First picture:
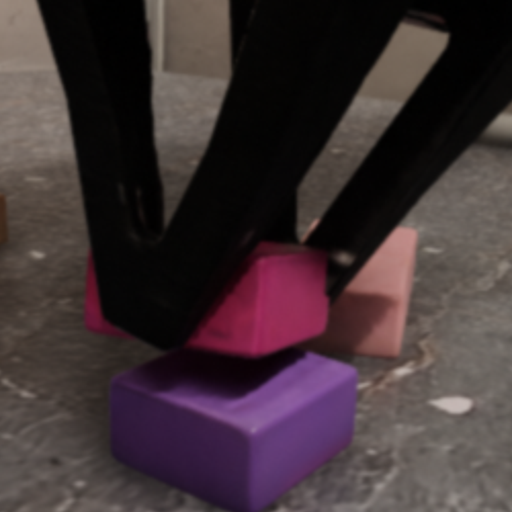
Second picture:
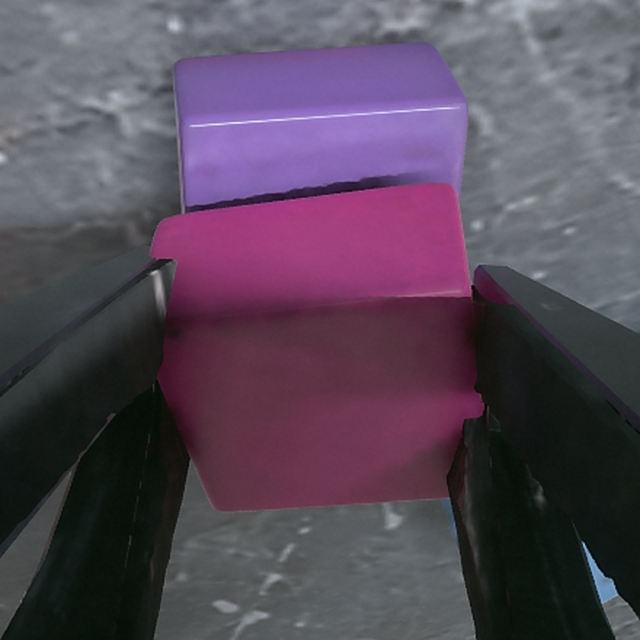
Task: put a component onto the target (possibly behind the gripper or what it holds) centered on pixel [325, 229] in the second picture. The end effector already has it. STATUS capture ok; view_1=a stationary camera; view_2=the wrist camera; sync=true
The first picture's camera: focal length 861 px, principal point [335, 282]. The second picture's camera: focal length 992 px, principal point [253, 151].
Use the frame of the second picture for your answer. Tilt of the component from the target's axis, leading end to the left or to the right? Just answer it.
right

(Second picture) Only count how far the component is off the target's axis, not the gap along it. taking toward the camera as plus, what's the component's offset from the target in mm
-6 mm

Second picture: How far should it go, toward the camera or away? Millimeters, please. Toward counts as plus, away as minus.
+6 mm

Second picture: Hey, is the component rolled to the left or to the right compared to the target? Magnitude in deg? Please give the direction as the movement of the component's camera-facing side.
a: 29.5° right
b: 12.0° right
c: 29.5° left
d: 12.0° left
d

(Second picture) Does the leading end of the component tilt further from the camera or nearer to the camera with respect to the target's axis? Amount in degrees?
nearer, 2.5°

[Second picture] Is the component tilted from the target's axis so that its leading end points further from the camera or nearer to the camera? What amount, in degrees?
nearer, 2.5°

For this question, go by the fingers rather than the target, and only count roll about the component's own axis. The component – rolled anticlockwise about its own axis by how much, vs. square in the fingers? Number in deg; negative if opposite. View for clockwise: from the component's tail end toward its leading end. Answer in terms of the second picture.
10.7

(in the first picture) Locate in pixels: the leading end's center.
[211, 333]

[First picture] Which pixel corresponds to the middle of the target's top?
[238, 370]

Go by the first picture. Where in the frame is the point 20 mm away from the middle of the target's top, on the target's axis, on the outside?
[242, 254]

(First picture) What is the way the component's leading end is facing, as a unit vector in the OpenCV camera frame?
[-0.09, 0.99, 0.11]

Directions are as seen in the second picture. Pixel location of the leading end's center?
[328, 301]

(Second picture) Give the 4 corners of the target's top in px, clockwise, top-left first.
[177, 121], [475, 100], [449, 320], [192, 344]

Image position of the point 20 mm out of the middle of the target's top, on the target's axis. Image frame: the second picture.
[364, 357]

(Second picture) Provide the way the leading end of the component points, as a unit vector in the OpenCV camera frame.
[0.08, -0.60, 0.80]

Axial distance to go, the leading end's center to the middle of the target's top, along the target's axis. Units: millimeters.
5 mm

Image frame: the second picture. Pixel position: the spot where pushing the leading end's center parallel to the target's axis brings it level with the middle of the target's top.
[320, 274]

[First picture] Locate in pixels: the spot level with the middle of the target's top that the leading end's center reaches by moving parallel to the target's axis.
[211, 359]

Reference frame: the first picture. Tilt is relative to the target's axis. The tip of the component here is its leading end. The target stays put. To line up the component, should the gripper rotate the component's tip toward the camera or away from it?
Rotate the tip 12.0° away from the camera.

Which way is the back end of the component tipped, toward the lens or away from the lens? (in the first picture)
Away from the lens

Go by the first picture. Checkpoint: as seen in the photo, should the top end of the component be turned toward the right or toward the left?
left
